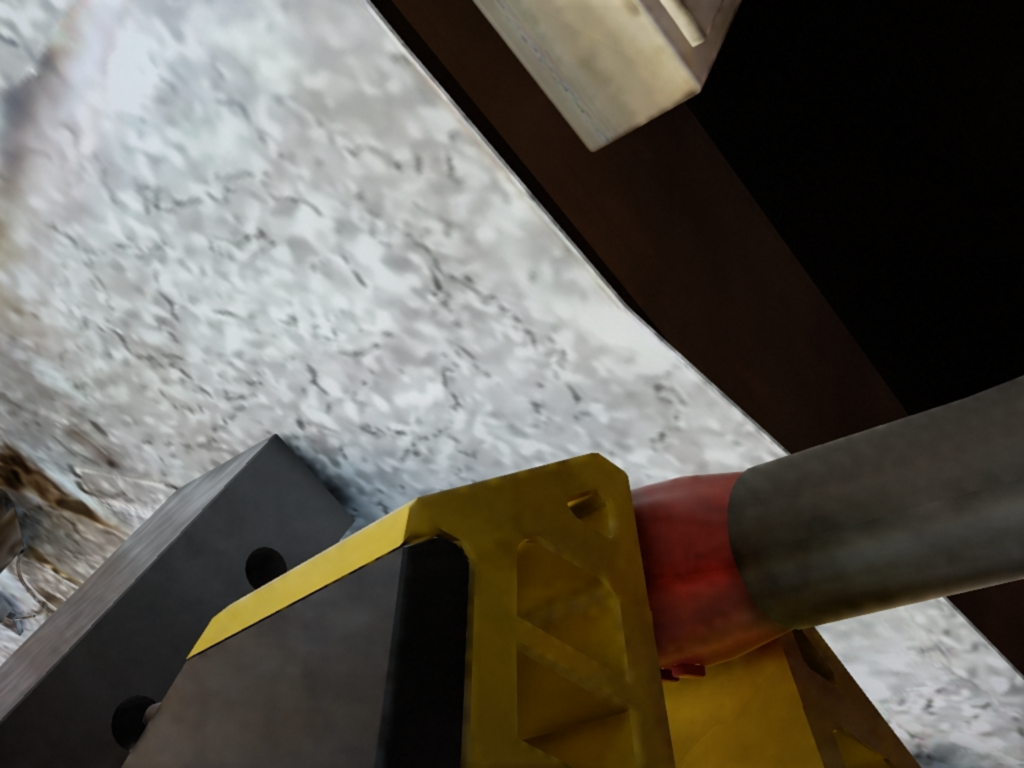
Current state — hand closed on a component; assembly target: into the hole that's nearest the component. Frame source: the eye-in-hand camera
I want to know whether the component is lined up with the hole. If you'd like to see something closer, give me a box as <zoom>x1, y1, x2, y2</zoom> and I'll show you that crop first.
<zoom>50, 648, 170, 768</zoom>
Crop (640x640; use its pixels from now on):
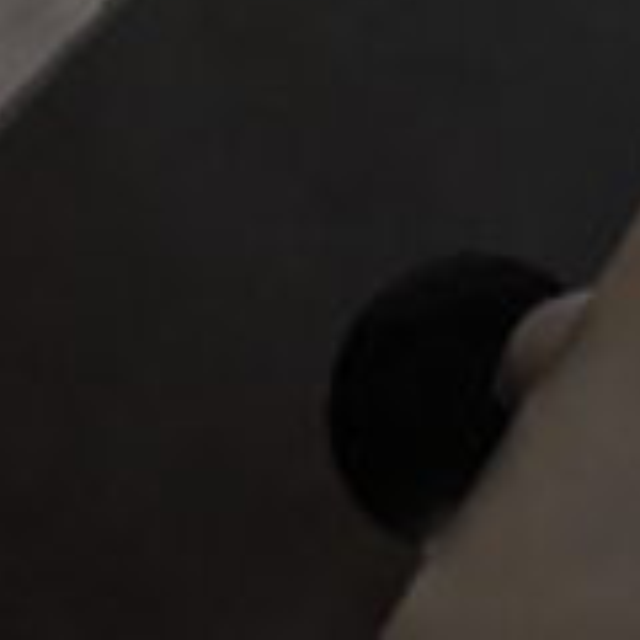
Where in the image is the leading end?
[493, 391]
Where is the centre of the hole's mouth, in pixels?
[469, 402]
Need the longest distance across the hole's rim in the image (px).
306 px
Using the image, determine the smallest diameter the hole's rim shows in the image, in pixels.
275 px
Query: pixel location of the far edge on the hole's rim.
[606, 366]
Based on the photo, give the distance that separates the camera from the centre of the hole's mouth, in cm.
22.6 cm
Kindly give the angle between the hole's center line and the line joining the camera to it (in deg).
24.3°
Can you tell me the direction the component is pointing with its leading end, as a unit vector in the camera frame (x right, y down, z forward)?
[-0.64, 0.33, 0.70]
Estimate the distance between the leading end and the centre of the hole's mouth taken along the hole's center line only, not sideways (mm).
2 mm
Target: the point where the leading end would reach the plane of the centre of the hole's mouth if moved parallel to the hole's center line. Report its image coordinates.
[465, 398]
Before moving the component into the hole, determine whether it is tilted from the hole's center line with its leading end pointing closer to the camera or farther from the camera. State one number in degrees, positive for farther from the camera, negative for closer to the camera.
+2.4
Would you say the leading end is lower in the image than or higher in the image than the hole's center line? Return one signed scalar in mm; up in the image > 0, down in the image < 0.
0
